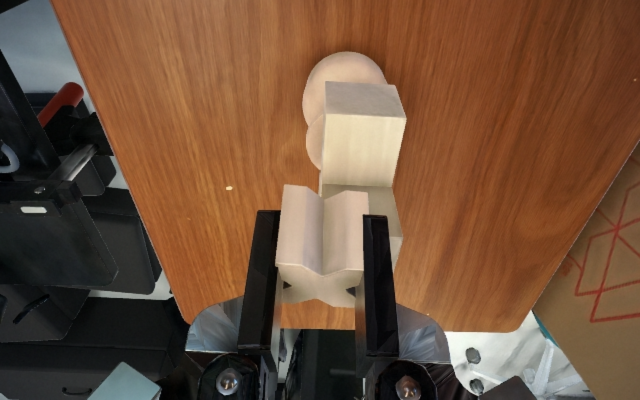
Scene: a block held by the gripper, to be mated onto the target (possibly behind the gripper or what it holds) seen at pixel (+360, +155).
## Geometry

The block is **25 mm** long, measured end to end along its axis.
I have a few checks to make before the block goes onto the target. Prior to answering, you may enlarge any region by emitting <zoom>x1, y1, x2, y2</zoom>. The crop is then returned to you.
<zoom>200, 70, 480, 350</zoom>
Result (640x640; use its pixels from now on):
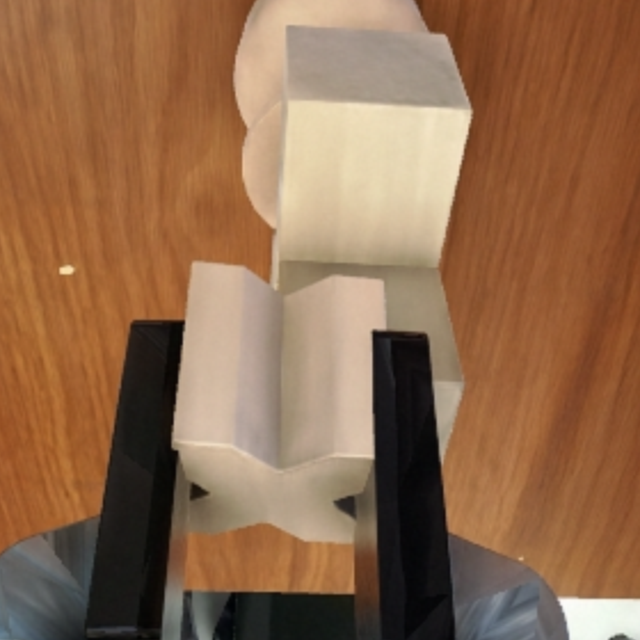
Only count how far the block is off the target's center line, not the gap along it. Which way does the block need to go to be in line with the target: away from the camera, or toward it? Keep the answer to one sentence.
It needs to go away from the camera.
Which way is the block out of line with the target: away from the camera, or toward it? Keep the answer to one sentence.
It is out of line toward the camera.
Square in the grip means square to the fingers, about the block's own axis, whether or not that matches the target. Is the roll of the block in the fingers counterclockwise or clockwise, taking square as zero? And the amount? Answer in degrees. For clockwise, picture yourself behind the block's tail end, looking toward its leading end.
Clockwise, 5°
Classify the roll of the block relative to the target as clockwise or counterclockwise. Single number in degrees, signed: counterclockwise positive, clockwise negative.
-5
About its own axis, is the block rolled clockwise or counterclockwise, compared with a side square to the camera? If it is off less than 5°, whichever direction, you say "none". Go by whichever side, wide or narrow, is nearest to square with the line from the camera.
Clockwise
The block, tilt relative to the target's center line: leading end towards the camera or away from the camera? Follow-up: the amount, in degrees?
Towards, 11°
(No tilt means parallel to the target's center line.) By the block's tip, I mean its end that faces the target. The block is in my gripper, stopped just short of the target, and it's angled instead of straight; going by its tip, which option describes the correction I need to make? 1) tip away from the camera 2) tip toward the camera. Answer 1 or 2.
1
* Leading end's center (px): (276, 325)
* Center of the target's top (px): (367, 196)
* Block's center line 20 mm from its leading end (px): (272, 461)
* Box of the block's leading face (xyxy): [182, 258, 384, 380]
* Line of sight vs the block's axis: 54°
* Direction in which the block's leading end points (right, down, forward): [0.03, -0.79, 0.61]
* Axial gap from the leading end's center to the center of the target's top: 37.4 mm
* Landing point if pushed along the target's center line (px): (281, 171)
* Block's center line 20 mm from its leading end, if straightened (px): (272, 442)
